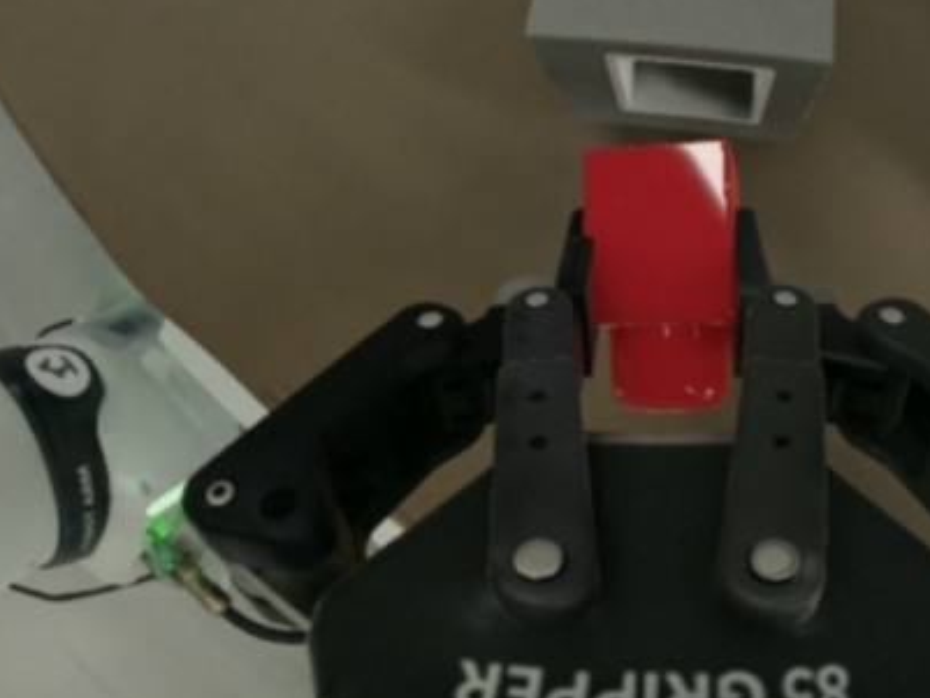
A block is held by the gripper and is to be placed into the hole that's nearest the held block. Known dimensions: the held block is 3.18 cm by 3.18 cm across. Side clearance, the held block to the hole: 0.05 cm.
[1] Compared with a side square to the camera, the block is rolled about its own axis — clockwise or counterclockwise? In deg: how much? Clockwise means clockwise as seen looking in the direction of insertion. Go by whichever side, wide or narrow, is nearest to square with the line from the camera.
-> counterclockwise, 9 degrees

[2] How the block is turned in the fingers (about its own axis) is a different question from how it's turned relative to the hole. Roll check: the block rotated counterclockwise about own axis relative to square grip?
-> yes

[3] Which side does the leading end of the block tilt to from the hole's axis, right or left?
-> left

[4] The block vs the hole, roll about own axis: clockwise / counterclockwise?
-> counterclockwise

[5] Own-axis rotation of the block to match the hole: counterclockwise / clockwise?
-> clockwise
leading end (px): (666, 164)
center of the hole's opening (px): (689, 91)
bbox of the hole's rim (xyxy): [615, 58, 764, 120]
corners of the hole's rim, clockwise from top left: (615, 58), (764, 72), (751, 120), (628, 108)
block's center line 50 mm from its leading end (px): (670, 378)
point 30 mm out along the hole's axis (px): (676, 213)
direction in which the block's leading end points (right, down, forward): [0.00, -0.99, 0.16]
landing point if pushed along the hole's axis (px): (674, 92)
